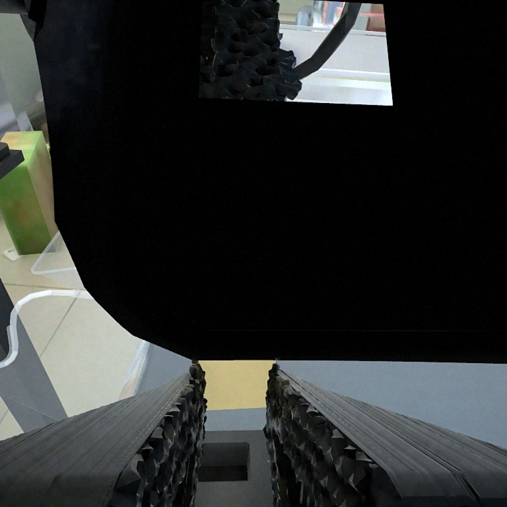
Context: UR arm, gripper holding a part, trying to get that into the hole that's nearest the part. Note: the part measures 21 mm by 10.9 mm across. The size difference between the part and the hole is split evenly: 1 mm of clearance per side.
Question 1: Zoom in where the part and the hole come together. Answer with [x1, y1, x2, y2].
[130, 307, 330, 507]
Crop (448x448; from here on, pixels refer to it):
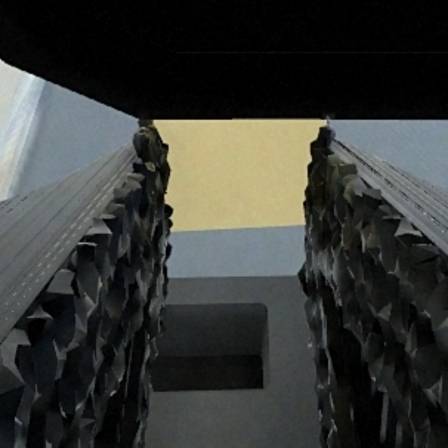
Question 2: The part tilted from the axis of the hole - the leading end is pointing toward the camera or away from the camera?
Toward
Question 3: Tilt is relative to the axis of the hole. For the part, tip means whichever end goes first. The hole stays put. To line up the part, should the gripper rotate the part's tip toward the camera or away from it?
Rotate the tip 7° away from the camera.
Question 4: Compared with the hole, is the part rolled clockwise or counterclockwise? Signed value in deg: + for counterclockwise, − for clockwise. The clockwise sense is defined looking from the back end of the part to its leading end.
2
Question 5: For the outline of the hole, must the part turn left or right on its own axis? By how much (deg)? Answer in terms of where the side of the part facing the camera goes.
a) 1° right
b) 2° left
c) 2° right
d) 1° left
b
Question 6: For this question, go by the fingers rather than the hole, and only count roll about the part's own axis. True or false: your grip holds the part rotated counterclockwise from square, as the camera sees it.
True
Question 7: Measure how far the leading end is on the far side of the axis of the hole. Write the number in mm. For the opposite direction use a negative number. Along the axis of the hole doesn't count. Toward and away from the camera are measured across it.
4.4
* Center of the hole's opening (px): (195, 345)
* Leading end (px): (234, 196)
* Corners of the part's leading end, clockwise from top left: (157, 167), (305, 161), (316, 227), (155, 235)
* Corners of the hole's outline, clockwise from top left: (125, 305), (267, 302), (270, 388), (117, 392)
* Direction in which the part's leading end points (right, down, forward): [-0.05, 0.86, 0.51]
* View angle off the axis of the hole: 23°
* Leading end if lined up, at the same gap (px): (194, 227)
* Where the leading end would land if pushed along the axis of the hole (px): (229, 316)
